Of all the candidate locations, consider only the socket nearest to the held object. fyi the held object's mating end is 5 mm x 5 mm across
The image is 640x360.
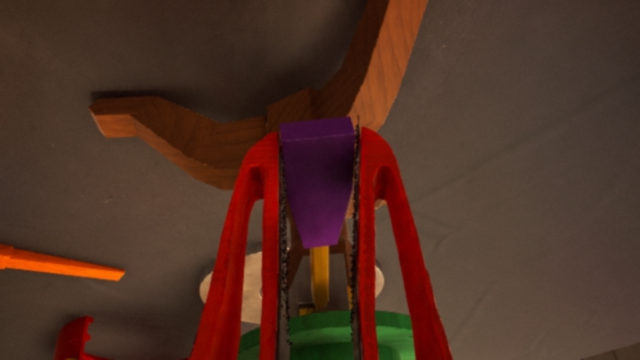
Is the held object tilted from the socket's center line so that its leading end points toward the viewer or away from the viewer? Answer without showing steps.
Toward

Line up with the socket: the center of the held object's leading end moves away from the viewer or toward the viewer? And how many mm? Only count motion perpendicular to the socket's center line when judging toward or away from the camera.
2.0 mm toward

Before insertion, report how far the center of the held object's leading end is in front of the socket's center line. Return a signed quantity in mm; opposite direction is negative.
-2.0

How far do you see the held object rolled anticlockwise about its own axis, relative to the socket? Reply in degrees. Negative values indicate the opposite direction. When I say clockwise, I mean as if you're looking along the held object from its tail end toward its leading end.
4

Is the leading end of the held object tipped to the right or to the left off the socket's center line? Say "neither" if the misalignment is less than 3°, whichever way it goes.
neither
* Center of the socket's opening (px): [308, 311]
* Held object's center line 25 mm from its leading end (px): [319, 257]
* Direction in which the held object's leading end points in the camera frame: [0.01, 0.68, 0.74]
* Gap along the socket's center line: 2.5 mm
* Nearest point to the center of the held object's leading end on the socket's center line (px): [308, 308]
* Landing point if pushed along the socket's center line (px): [320, 305]
